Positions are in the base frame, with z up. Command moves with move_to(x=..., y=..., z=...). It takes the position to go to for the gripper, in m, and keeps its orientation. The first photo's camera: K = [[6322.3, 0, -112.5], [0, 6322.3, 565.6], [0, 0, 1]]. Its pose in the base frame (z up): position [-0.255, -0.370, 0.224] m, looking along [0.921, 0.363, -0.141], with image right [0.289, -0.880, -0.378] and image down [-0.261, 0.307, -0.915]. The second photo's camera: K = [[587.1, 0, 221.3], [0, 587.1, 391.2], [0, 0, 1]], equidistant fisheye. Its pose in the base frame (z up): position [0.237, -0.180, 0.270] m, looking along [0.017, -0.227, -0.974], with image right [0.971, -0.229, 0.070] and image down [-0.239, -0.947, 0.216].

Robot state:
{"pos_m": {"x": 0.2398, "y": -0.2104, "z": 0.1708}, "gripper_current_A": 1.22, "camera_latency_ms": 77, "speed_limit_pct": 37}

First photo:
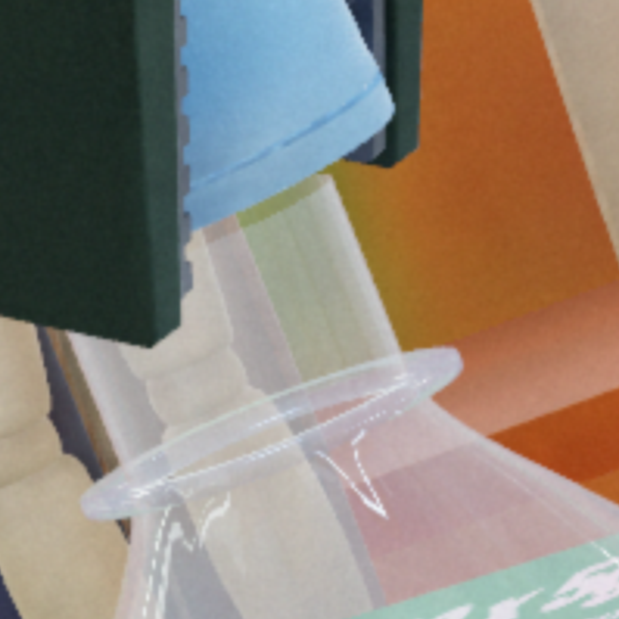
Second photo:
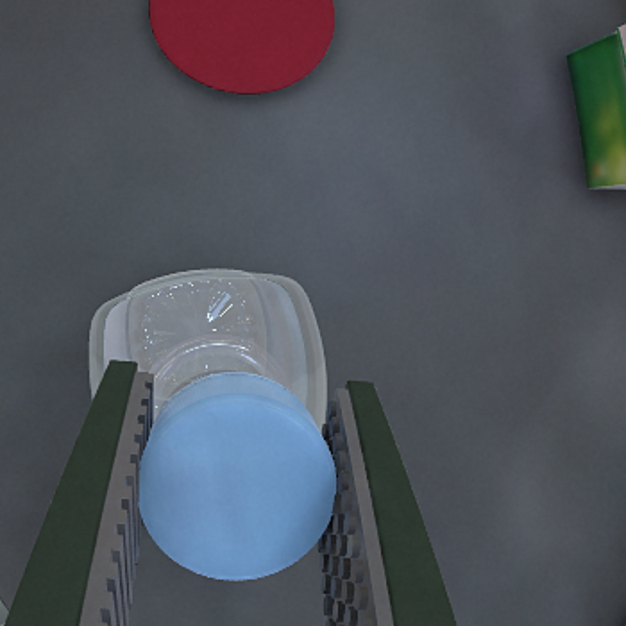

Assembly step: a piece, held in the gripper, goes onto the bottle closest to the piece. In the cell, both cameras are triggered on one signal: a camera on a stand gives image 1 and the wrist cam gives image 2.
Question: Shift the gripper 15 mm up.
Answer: move_to(x=0.2398, y=-0.2104, z=0.1858)
